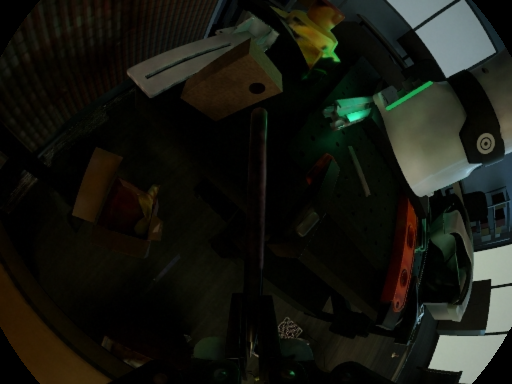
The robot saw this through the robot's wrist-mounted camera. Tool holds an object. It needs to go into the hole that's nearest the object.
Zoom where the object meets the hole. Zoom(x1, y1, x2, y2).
zoom(200, 40, 320, 160)
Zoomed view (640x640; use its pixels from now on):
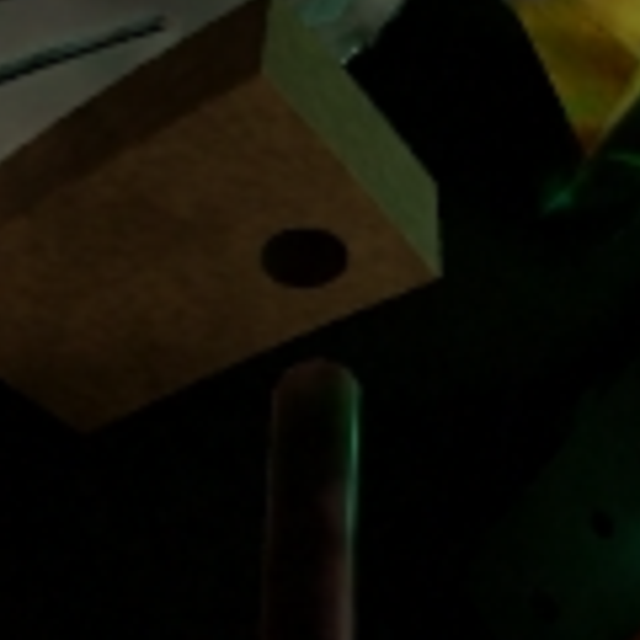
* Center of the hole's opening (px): x=304, y=258
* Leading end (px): x=318, y=377
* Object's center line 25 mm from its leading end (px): x=310, y=594
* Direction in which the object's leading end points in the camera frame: [0.04, -0.98, 0.19]
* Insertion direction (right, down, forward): [0.04, -0.95, 0.30]

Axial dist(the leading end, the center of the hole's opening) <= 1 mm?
No
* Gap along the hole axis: 22.0 mm
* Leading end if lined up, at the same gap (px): x=295, y=395
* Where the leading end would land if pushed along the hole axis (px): x=324, y=240

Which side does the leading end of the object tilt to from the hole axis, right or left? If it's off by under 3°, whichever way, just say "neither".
neither

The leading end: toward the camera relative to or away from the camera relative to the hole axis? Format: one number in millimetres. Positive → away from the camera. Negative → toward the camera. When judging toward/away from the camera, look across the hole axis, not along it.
-3.2

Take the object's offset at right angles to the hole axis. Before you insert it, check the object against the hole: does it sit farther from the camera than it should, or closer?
Closer

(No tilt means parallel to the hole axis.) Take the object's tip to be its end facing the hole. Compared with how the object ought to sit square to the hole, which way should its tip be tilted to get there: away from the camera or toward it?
Away from the camera

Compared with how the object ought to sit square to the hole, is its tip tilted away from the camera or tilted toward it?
Toward it
